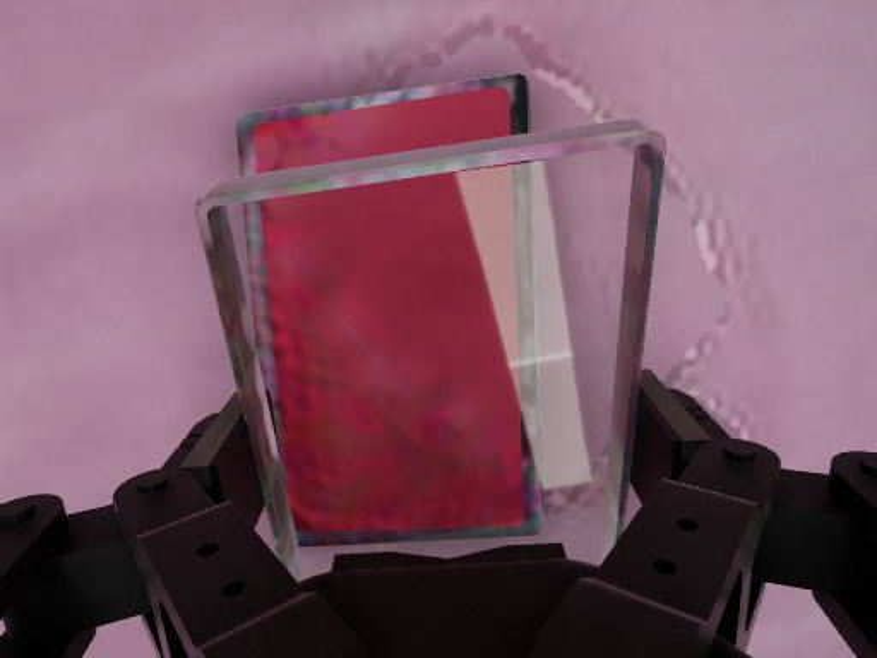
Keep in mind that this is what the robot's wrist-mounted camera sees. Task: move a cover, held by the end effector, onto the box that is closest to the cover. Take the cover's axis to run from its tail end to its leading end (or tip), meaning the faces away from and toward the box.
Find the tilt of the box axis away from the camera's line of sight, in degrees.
10
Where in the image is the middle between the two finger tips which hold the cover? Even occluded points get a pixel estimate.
(443,411)
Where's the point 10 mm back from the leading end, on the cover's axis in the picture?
(442,456)
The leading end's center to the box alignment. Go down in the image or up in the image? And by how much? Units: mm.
18.1 mm up
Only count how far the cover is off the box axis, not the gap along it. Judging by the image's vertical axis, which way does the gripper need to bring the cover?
Up
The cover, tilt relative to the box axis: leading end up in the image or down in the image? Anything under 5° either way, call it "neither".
up
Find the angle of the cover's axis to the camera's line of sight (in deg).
37
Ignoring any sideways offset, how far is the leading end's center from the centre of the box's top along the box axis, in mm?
Hard to tell from nearly end-on: about 18 to 36 mm. A look from the side would help.
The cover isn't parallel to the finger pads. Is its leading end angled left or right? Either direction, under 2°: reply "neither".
neither
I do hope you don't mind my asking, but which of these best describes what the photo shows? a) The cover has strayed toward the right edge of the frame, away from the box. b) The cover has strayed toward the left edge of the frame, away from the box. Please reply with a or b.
a
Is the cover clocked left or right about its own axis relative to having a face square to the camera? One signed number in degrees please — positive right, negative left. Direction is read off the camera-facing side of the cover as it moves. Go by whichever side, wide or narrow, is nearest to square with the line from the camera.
-1
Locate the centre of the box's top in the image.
(392,326)
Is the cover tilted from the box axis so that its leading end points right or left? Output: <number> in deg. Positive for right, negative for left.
-1
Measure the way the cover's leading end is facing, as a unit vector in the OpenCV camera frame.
[-0.02, -0.47, 0.88]
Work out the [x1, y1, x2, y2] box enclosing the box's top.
[225, 74, 543, 551]
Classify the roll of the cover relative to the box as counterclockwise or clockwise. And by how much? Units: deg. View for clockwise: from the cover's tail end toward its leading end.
0°
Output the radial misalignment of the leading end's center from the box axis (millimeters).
22.1
